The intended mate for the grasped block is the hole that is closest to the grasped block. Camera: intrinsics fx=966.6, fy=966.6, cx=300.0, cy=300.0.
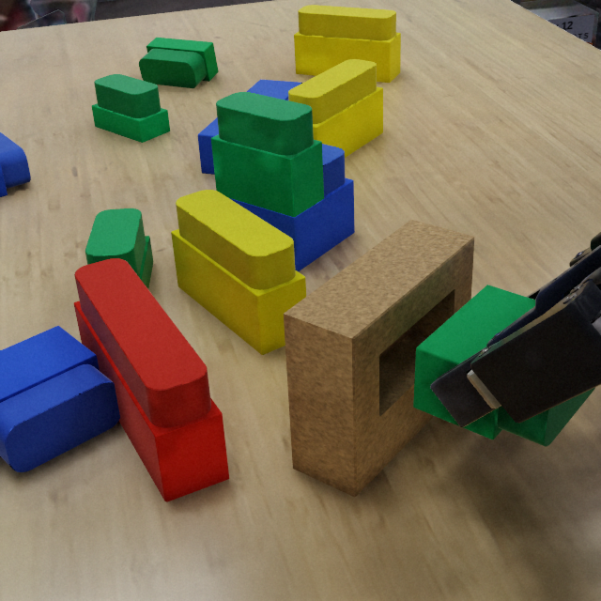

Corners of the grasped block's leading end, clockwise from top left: [415, 347], [488, 283], [482, 341], [413, 408]
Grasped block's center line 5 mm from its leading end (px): [461, 347]
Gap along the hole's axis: 14.7 mm
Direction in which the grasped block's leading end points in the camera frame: [-0.80, -0.30, 0.52]
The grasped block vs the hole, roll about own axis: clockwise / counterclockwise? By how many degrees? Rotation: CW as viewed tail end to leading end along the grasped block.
1° clockwise
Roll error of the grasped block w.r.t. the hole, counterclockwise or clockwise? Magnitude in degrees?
1° clockwise
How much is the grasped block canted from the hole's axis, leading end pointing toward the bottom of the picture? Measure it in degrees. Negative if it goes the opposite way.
-1
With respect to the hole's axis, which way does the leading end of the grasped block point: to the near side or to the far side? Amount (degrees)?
0°
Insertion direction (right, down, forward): [-0.80, -0.28, 0.53]
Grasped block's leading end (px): [451, 344]
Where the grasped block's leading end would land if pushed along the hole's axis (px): [422, 334]
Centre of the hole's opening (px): [418, 350]
